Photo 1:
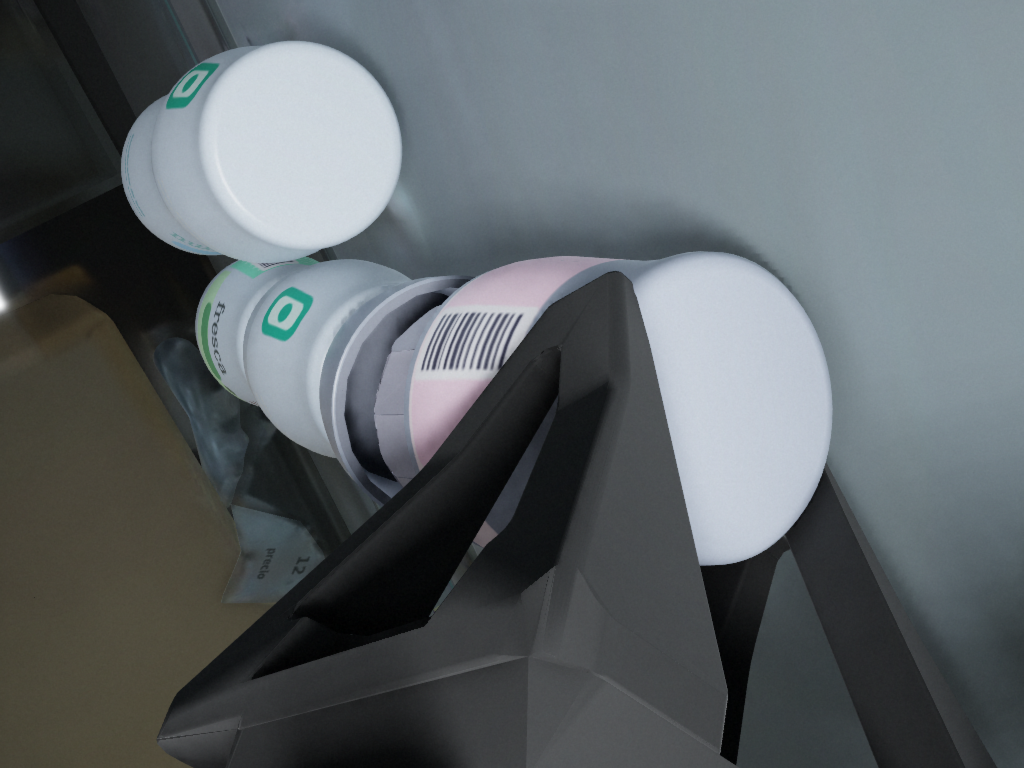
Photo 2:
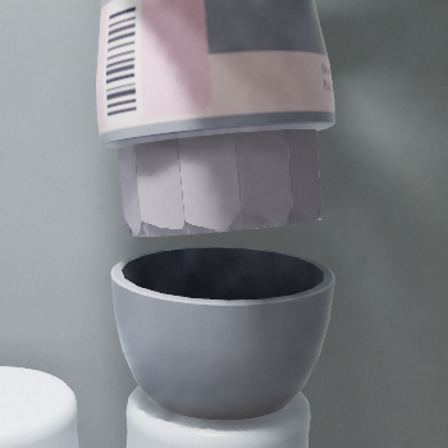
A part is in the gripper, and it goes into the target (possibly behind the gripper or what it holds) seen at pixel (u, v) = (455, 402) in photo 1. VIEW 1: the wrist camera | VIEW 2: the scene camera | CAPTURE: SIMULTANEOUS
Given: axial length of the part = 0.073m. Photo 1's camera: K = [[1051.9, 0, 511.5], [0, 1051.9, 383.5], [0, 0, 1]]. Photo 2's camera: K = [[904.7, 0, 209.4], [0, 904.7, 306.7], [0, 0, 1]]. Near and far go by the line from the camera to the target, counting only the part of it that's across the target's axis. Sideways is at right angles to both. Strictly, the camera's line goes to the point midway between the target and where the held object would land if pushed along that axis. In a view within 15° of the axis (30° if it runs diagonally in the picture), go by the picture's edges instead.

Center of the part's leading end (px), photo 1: (476, 411)
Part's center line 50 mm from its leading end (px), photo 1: (632, 408)
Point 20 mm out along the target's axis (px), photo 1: (494, 417)
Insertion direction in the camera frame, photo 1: [-0.43, -0.14, 0.89]
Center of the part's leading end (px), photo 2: (225, 227)
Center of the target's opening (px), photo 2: (222, 271)
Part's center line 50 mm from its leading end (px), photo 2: (206, 8)
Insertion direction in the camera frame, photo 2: [-0.02, 0.96, 0.29]
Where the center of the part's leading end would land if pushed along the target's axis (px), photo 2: (224, 271)
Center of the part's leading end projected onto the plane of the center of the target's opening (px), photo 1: (456, 403)
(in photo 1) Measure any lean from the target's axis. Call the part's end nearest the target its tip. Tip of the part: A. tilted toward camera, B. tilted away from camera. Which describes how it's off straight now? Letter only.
A
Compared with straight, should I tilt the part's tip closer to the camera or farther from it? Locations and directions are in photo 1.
Farther from the camera.
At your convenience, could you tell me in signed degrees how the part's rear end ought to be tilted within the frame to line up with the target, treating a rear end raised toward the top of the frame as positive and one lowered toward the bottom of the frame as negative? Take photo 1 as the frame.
-11°
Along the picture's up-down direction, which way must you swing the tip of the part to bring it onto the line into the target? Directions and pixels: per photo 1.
Upward
